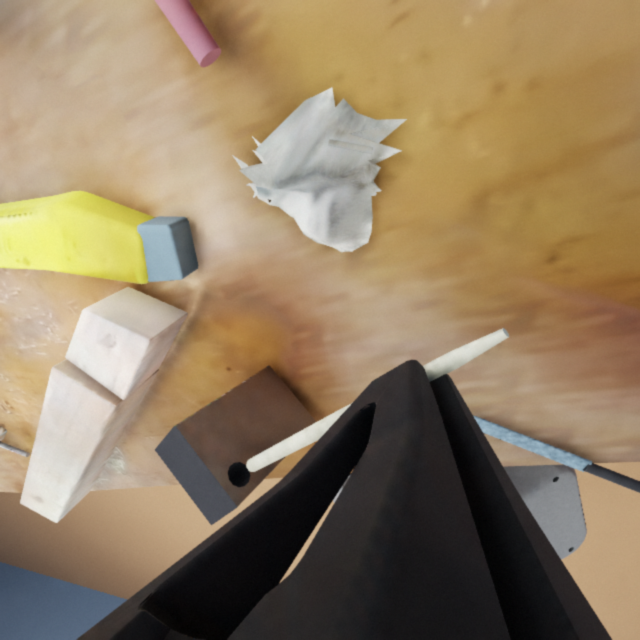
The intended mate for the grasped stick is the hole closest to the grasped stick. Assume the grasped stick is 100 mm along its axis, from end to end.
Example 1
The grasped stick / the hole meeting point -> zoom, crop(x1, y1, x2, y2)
crop(200, 410, 300, 510)
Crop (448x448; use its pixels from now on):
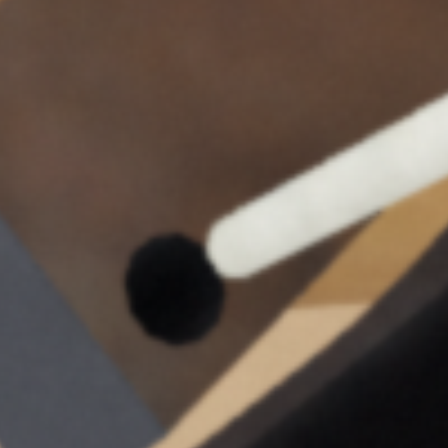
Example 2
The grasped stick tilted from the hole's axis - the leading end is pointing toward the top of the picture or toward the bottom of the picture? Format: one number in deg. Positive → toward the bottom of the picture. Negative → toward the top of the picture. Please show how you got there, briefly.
Leading end at (234, 247)
20 mm back along its center line: (368, 176)
If it were straight, that would be at (363, 144)
The difference has a component of 27.9 px toward the bottom of the picture
At about 13.89 px/mm, that's 27.9 / 13.89 = 2.0 mm
Its back end leans asin(2.0 / 20) = 6° that way, so its leading end points toward the top of the picture
So: -6
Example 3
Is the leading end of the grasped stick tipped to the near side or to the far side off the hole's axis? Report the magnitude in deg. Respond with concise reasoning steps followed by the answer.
If it were straight, the grasped stick would be seen about 35° from end-on
It's seen about 32° from end-on
Its back end leans 35 - 32 = 3° to the near side, so its leading end points to the far side
So: Far side, 3°
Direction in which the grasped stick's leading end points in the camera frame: [-0.61, 0.50, 0.62]
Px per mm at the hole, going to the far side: 10.9
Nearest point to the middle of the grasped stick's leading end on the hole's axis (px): (230, 245)
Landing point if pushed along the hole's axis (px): (179, 290)
